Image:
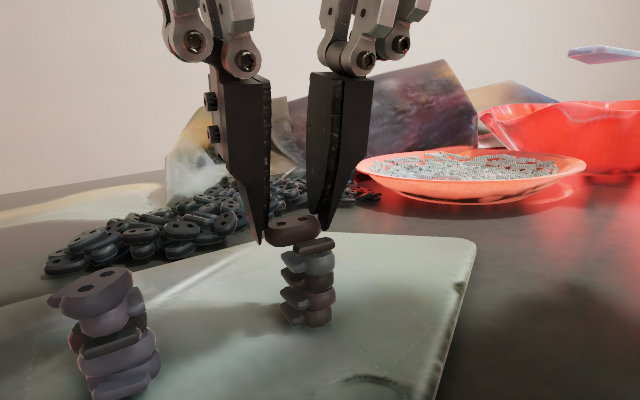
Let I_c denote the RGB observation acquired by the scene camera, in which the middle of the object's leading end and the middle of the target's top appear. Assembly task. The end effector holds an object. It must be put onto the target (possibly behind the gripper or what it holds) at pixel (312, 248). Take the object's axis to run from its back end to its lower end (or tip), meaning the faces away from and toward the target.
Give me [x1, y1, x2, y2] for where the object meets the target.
[230, 180, 370, 320]
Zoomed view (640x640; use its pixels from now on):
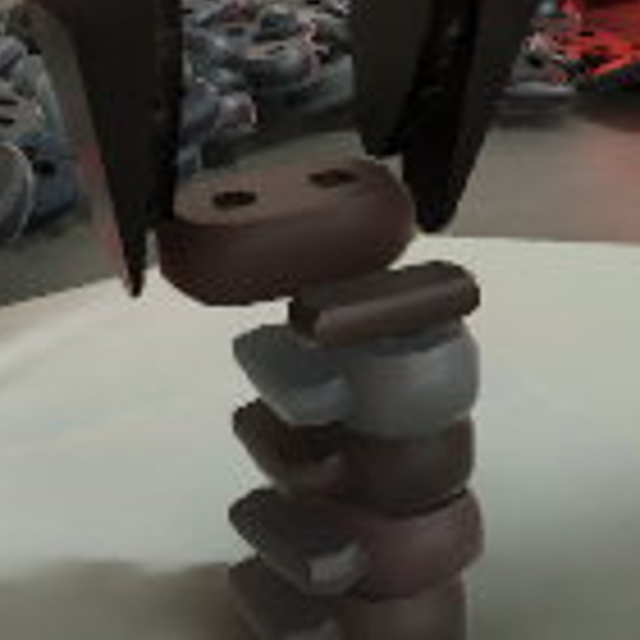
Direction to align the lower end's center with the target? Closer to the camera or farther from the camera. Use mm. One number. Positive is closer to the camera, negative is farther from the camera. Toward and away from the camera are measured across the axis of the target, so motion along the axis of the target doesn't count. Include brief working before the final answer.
Lower end at (290, 268), target at (378, 311)
Gap along the axis ≈ 4.7 mm
Pushed straight on, it lands at (294, 320)
Its miss has a component of 1.6 px closer to the camera
Scale that way ≈ 4.54 px/mm
Offset = 1.6 / 4.54 = 0.4 mm
=> -0.4
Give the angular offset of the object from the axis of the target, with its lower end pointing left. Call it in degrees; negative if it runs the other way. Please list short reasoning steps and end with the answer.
Lower end at (290, 268)
10 mm back along its center line: (279, 157)
If it were straight, that would be at (281, 156)
The difference has a component of 1.3 px left
At about 12.06 px/mm, that's 1.3 / 12.06 = 0.1 mm
Its back end leans asin(0.1 / 10) = 1° that way, so its lower end points right
=> -1
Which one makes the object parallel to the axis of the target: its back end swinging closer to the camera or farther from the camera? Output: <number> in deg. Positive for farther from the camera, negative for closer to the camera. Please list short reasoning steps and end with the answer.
Lower end at (290, 268)
10 mm back along its center line: (279, 157)
If it were straight, that would be at (281, 156)
The difference has a component of 0.6 px closer to the camera
At about 3.57 px/mm, that's 0.6 / 3.57 = 0.2 mm
Its back end leans asin(0.2 / 10) = 1° that way, so its lower end points farther from the camera
=> 1
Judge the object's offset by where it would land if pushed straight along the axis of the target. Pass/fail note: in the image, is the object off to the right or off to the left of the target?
Off to the left
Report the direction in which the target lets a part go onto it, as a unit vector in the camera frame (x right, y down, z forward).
[0.06, 0.96, 0.26]
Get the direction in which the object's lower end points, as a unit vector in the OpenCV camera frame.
[0.07, 0.96, 0.28]
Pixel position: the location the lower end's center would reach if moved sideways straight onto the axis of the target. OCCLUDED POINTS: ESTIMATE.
(374, 260)
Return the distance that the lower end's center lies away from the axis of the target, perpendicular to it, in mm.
7.2
